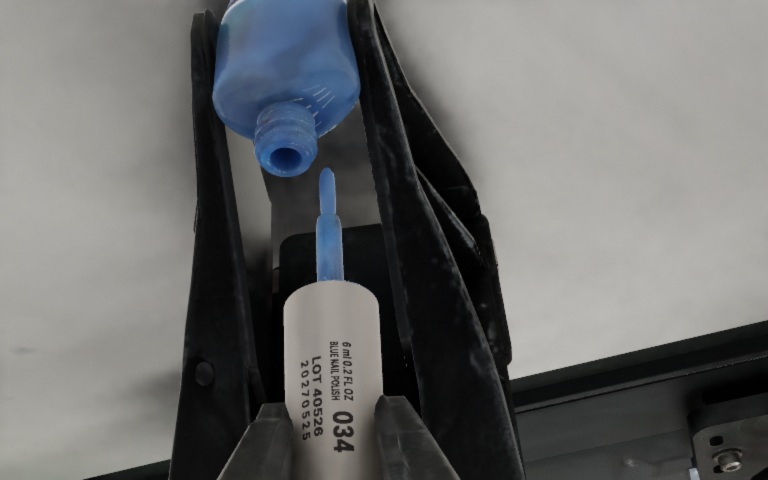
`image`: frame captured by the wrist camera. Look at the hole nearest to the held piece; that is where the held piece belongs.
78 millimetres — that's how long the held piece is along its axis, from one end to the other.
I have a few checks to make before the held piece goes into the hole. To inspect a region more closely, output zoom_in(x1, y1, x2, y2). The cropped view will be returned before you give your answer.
zoom_in(240, 130, 420, 310)
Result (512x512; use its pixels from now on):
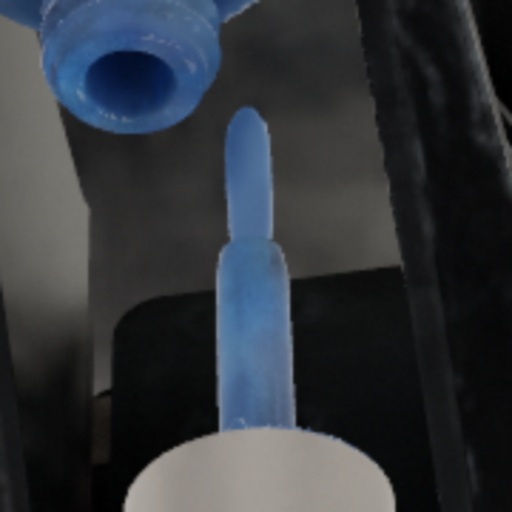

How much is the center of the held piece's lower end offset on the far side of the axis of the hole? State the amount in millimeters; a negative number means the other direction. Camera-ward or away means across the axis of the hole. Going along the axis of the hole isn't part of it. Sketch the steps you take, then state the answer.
Leading end at (246, 113), hole at (130, 83)
Gap along the axis ≈ 1.7 mm
Pushed straight in, it lands at (245, 96)
Its miss has a component of 14.8 px further from the camera
Scale that way ≈ 9.87 px/mm
Offset = 14.8 / 9.87 = 1.5 mm
Answer: 1.5

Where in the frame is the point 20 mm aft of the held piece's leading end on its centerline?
(253, 330)

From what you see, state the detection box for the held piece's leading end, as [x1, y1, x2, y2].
[227, 99, 266, 127]

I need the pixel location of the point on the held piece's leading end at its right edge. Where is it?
(266, 113)

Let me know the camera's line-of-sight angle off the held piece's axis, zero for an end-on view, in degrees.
45

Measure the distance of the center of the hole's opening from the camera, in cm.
17.3 cm

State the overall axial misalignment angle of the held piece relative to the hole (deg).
1
